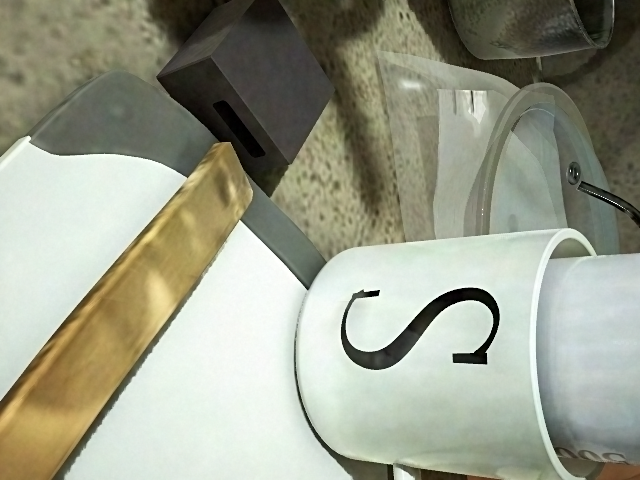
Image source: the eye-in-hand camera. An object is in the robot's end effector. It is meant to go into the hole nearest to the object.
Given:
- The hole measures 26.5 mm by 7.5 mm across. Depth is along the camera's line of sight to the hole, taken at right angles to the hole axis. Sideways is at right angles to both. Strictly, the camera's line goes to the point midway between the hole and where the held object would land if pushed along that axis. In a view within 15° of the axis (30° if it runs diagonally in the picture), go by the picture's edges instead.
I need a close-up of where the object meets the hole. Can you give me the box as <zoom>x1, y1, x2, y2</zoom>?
<zoom>130, 40, 460, 370</zoom>
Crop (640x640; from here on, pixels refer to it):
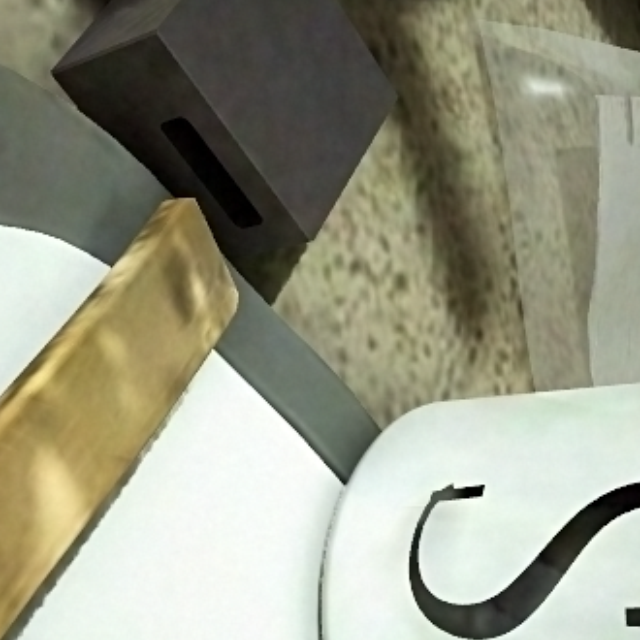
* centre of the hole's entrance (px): (212, 174)
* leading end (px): (206, 249)
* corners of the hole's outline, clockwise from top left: (157, 124), (184, 115), (266, 223), (238, 229)
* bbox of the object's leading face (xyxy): [173, 195, 239, 300]
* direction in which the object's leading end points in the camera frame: [0.24, -0.54, 0.81]
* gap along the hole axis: 11.5 mm
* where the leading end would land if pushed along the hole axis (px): (233, 208)
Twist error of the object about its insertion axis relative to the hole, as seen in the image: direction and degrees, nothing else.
clockwise 8°
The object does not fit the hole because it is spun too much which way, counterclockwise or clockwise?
clockwise
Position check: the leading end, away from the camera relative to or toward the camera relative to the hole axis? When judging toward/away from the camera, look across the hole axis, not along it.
away
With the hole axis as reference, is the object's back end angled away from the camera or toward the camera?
toward
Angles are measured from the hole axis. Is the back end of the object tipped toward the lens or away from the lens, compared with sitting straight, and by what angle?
Toward the lens, 19°
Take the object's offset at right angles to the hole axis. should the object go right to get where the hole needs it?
no
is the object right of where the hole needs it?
yes
